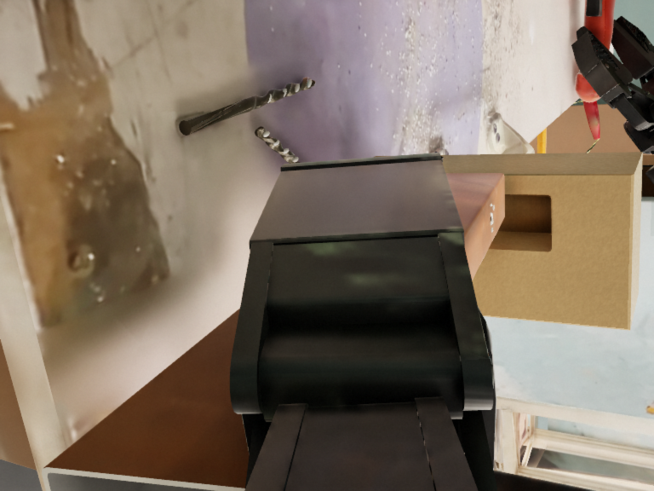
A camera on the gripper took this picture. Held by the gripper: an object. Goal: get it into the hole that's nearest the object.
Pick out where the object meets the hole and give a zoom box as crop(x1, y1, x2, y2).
crop(300, 50, 620, 370)
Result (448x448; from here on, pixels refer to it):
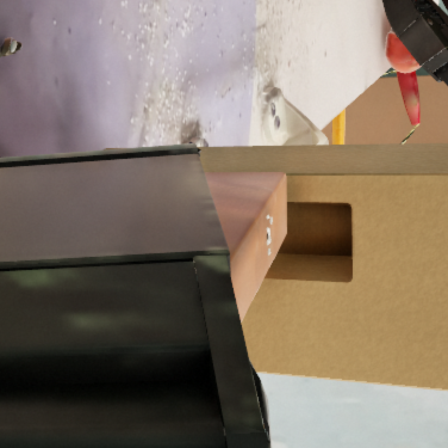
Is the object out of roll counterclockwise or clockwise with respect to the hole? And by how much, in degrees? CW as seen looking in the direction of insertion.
1° clockwise
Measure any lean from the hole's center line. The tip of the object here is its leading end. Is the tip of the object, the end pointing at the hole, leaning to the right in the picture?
No
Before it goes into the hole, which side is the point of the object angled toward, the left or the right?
It's angled toward the left.
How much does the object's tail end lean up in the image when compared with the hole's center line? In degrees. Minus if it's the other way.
1
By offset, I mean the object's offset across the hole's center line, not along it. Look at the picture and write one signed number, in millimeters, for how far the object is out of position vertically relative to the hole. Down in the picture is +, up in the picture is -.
-10.0 mm
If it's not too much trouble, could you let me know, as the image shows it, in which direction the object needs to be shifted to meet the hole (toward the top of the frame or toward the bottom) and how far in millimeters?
Toward the bottom of the frame, 10.0 mm
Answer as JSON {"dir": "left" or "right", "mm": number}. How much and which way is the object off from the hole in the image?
{"dir": "left", "mm": 15.8}
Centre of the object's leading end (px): [214, 204]
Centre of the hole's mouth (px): [271, 240]
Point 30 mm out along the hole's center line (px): [241, 274]
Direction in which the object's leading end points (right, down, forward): [0.37, -0.31, 0.88]
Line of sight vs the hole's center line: 22°
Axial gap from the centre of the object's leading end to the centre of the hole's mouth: 5.2 mm
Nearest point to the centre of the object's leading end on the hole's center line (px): [266, 246]
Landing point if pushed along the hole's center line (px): [220, 199]
